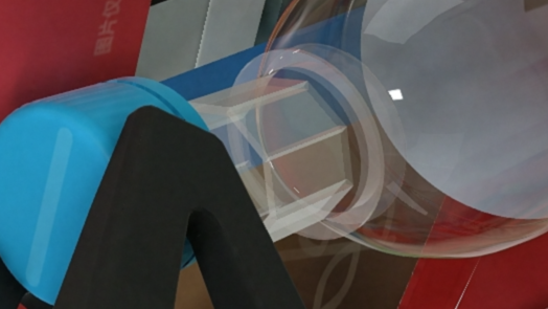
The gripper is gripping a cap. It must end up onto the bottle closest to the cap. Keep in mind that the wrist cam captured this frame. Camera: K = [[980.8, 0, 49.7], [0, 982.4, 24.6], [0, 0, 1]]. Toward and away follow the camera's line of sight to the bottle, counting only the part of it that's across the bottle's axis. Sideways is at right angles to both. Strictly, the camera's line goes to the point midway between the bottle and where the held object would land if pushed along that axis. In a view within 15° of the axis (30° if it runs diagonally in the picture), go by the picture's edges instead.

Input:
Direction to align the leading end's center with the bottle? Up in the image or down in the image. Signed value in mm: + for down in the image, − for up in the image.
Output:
4.2
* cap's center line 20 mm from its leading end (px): (50, 208)
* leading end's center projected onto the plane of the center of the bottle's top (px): (193, 155)

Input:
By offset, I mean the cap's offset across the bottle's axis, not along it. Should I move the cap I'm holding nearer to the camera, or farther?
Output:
I should move it nearer.

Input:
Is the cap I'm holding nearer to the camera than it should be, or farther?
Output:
It's farther than it should be.
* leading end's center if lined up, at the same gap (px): (165, 196)
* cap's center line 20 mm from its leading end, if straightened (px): (32, 214)

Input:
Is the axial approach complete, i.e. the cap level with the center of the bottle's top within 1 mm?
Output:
no

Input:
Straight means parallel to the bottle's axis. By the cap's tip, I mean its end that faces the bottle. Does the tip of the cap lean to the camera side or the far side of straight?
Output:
It leans to the far side, by 13.0°.

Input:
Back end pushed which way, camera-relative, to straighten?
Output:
Away from the camera.
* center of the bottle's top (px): (217, 176)
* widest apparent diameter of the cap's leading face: 201 px
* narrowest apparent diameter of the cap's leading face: 150 px
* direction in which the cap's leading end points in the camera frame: [0.68, -0.12, 0.72]
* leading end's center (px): (141, 174)
